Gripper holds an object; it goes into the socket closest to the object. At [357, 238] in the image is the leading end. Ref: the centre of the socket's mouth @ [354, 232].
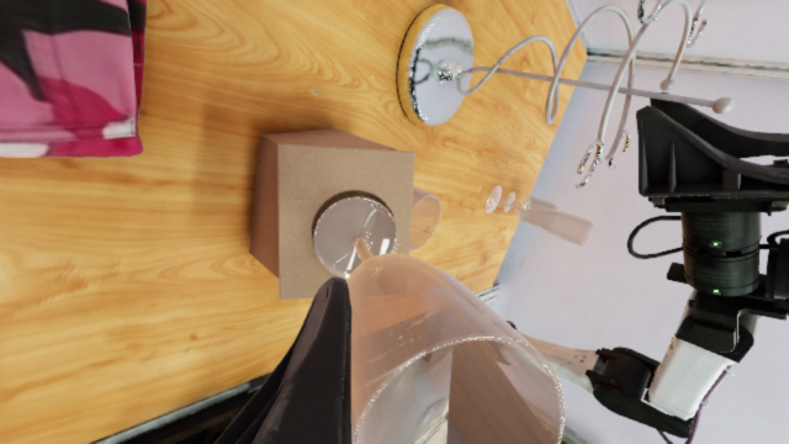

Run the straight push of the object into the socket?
Not yet. Move the object 1 mm left and 4 mm toward the top of the picture. Then slide it straight in.
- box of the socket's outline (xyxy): [311, 190, 396, 273]
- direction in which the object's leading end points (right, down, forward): [-0.22, -0.17, 0.96]
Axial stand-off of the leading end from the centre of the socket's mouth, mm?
Can't tell exactly from nearly end-on: roughly 0 to 25 mm. A side view would help.
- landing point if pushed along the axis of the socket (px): [356, 237]
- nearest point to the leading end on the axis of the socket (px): [355, 233]
